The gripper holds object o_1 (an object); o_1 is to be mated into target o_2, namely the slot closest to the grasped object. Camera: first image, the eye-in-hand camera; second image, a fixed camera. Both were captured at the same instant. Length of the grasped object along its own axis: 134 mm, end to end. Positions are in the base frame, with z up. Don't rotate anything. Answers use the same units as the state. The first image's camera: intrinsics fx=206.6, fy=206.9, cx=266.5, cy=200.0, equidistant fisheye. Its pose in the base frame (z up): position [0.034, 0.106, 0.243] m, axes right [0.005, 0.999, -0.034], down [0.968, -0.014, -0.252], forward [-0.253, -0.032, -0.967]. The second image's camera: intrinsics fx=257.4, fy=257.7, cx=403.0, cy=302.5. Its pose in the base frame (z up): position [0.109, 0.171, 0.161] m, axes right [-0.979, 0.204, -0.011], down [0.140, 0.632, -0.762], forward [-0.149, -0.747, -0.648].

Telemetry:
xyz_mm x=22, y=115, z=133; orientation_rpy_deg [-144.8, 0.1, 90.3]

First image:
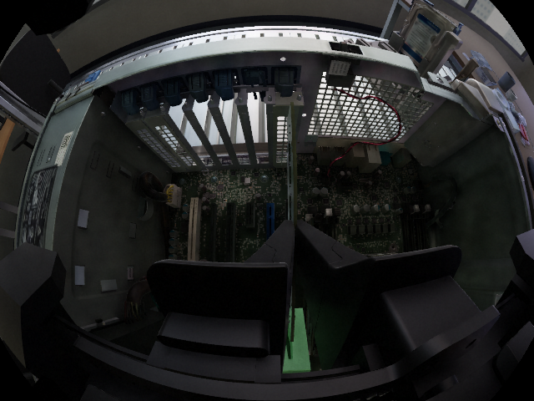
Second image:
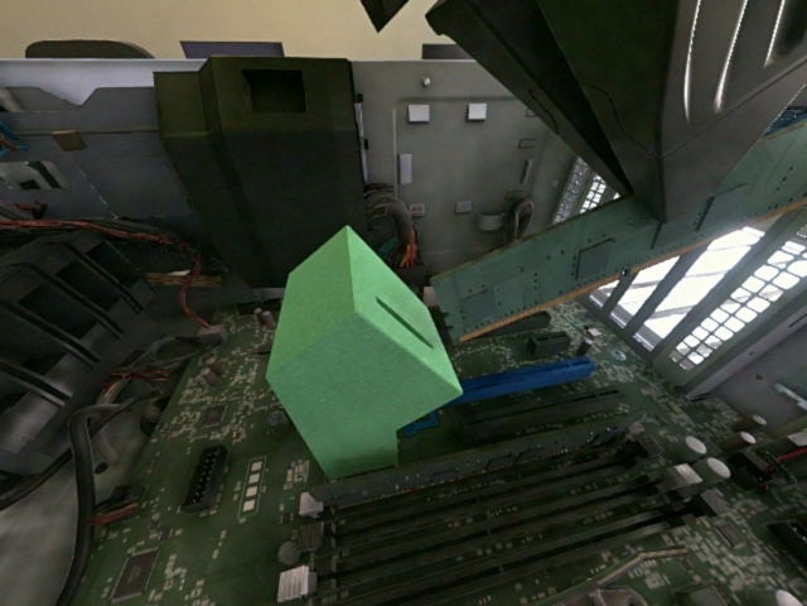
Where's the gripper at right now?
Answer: x=22, y=115, z=133
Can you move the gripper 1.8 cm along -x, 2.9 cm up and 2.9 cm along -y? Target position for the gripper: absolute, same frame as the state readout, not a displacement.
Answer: x=4, y=86, z=162
